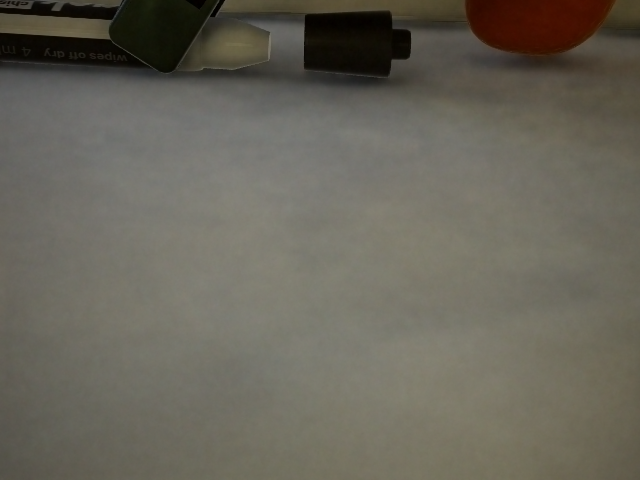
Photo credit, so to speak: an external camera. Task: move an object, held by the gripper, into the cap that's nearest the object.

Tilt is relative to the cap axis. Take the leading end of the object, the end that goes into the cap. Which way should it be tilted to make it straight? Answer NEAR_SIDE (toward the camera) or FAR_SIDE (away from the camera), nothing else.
FAR_SIDE

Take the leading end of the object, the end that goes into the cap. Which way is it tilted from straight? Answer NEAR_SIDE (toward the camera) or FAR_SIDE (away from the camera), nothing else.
NEAR_SIDE

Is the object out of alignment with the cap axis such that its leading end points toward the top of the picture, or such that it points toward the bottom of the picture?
Down

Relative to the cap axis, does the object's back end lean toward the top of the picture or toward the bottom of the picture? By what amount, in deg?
2.2° up
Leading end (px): (269, 46)
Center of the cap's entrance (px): (304, 42)
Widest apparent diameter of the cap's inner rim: 53 px
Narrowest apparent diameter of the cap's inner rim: 1 px
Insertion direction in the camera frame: [1.00, 0.02, 0.03]
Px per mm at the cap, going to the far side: 0.1

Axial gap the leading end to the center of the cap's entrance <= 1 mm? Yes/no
No
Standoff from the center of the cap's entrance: 10 mm
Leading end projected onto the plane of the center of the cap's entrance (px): (304, 47)
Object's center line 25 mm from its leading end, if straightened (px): (181, 44)
